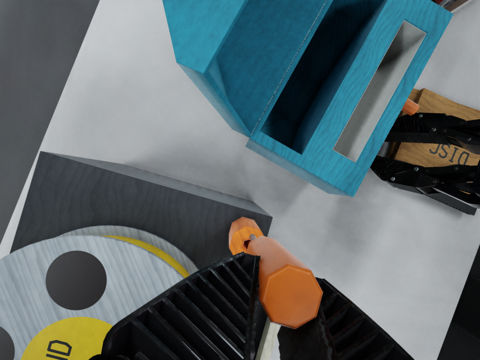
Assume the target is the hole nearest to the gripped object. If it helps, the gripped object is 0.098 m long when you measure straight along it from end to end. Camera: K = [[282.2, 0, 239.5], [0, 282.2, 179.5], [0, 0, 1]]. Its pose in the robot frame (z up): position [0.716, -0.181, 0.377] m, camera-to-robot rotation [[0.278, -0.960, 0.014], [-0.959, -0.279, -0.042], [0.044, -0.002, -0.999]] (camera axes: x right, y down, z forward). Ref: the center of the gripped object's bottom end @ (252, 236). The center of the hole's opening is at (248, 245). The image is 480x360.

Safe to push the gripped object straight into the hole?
Not yet. Tilt the gripped object's back end 3.2 degrees toward the bottom of the picture, pivoting on its leading end. Shift the gripped object 0.0014 m to the left and 0.0069 m toward the bottom of the picture. Then guide it straight in.

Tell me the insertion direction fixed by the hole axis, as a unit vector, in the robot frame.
[0.00, 0.00, -1.00]

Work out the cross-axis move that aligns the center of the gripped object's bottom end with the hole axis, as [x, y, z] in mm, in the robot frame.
[-7.0, -0.5, 0.0]

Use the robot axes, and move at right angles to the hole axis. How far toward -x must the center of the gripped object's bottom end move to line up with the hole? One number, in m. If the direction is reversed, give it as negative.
0.0070
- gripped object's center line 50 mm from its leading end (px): (263, 254)
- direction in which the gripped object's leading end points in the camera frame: [-0.05, 0.06, 1.00]

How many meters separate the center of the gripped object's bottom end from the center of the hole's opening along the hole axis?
Can't tell exactly from nearly end-on: about 0.0050 to 0.0240 m. A side view would settle it.
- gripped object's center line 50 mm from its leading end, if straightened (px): (263, 261)
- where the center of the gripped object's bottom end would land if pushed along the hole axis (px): (250, 234)
